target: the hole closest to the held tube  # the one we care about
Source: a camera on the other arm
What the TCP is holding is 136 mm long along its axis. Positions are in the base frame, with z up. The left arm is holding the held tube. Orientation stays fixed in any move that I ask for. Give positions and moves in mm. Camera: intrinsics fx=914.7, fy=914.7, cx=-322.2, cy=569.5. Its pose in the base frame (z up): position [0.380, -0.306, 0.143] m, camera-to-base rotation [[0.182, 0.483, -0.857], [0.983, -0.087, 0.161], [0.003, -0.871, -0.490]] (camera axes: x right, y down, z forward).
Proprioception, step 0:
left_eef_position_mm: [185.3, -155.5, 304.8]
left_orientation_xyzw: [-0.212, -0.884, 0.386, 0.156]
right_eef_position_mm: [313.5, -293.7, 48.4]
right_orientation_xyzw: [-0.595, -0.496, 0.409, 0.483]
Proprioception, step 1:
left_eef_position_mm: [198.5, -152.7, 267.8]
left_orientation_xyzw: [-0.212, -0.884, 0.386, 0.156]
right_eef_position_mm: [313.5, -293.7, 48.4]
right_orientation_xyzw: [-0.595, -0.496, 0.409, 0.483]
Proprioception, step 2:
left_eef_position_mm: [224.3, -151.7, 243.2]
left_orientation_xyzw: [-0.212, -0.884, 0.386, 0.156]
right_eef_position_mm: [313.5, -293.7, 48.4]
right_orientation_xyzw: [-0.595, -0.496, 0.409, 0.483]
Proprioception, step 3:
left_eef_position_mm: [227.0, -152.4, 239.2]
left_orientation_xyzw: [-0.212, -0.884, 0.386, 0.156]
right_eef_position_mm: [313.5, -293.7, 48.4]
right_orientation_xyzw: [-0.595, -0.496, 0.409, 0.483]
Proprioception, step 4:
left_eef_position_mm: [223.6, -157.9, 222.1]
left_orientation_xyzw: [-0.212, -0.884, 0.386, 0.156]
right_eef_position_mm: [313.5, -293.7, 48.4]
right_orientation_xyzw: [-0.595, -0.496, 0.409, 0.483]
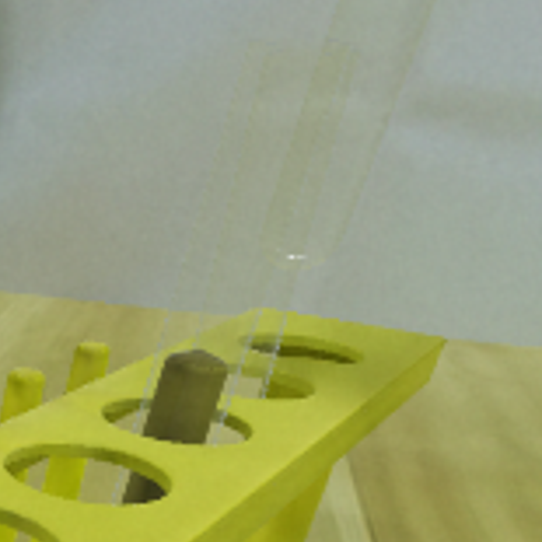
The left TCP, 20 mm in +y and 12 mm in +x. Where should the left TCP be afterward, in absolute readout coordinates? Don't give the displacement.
[235.6, -137.9, 222.1]
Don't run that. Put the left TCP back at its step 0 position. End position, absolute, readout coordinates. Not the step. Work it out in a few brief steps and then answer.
Now at [223.6, -157.9, 222.1]
Move by [-38.3, 2.4, 82.7]
x: 223.6 - 38.3 = 185.3
y: -157.9 + 2.4 = -155.5
z: 222.1 + 82.7 = 304.8
So: [185.3, -155.5, 304.8]
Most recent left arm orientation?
[-0.212, -0.884, 0.386, 0.156]
